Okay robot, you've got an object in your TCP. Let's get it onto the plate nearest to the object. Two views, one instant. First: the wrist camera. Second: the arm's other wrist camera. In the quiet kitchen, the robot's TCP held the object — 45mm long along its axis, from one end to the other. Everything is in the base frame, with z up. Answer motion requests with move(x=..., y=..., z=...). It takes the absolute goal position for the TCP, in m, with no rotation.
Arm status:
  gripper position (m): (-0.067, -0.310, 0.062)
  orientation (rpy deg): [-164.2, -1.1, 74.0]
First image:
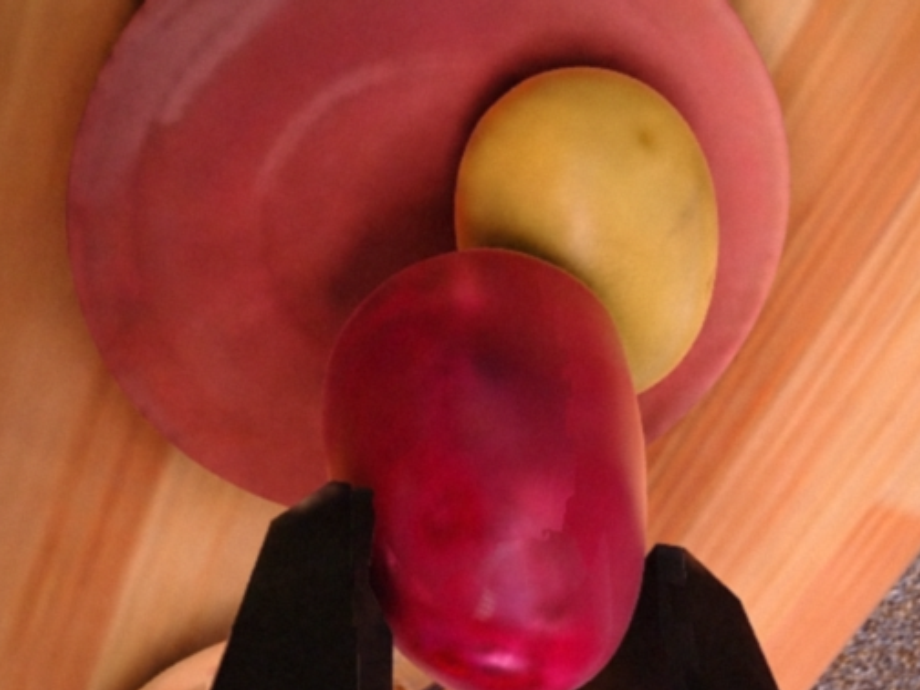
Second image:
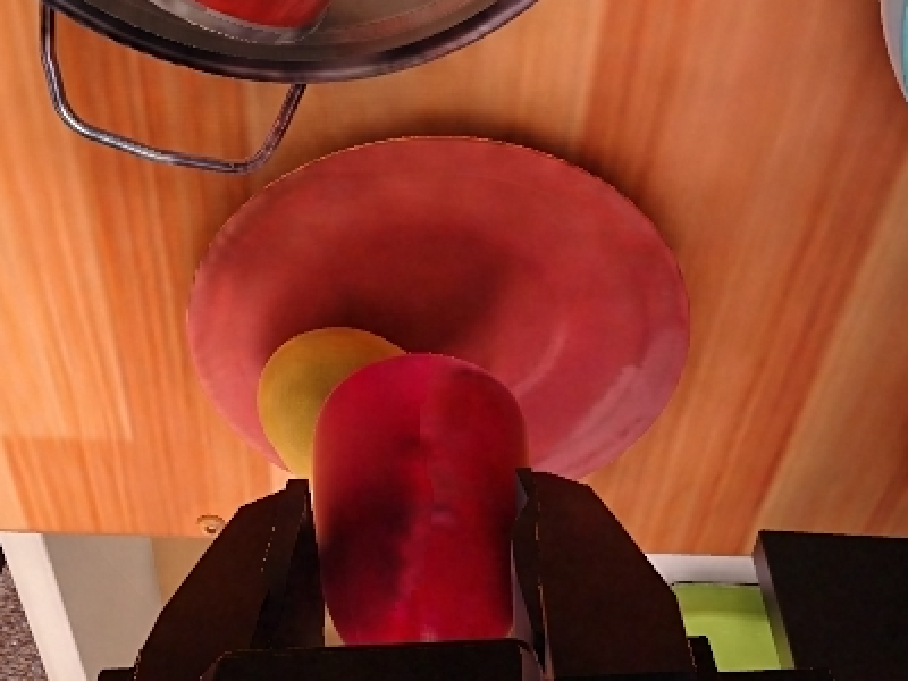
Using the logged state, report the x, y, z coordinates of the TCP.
(-0.067, -0.310, 0.062)

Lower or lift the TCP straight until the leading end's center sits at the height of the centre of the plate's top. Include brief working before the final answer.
Now at (-0.067, -0.310, 0.062)
Move by (0.000, 0.000, -0.028)
x: -0.067 + 0.000 = -0.067
y: -0.310 + 0.000 = -0.310
z: 0.062 - 0.028 = 0.034
=> move(x=-0.067, y=-0.310, z=0.034)
